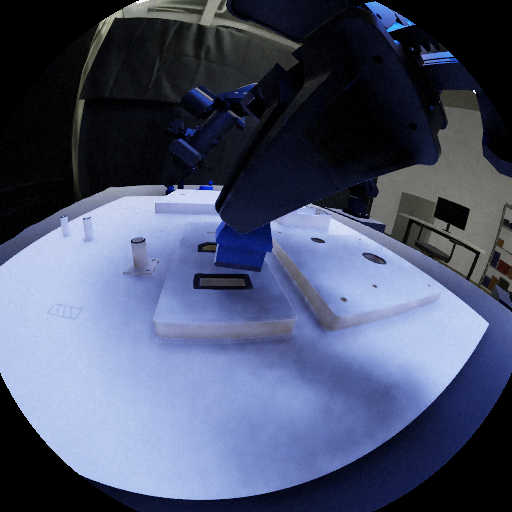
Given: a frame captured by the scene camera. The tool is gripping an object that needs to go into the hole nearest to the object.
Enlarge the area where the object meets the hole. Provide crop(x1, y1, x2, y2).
crop(190, 200, 310, 320)
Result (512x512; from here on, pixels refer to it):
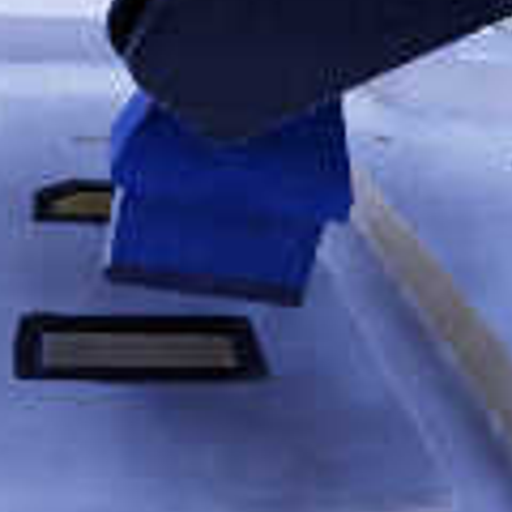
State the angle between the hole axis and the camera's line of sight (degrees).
58°
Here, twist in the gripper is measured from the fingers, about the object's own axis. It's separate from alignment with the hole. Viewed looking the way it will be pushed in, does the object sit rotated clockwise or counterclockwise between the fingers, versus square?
clockwise
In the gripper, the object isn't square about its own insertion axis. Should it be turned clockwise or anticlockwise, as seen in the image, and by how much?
anticlockwise, 6°
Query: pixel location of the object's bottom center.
[201, 280]
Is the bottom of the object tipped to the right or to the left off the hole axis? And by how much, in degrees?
Left, 7°
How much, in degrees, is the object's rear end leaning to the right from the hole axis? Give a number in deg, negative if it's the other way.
7
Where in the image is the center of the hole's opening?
[138, 346]
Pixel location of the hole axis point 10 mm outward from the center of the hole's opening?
[143, 255]
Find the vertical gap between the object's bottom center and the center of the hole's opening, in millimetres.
8 mm
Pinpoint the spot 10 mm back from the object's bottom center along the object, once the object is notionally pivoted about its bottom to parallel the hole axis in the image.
[211, 180]
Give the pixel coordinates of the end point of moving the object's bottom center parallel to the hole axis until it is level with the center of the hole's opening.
[194, 353]
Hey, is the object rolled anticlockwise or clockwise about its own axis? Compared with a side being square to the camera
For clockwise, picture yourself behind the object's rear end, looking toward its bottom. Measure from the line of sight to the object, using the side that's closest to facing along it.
Anticlockwise
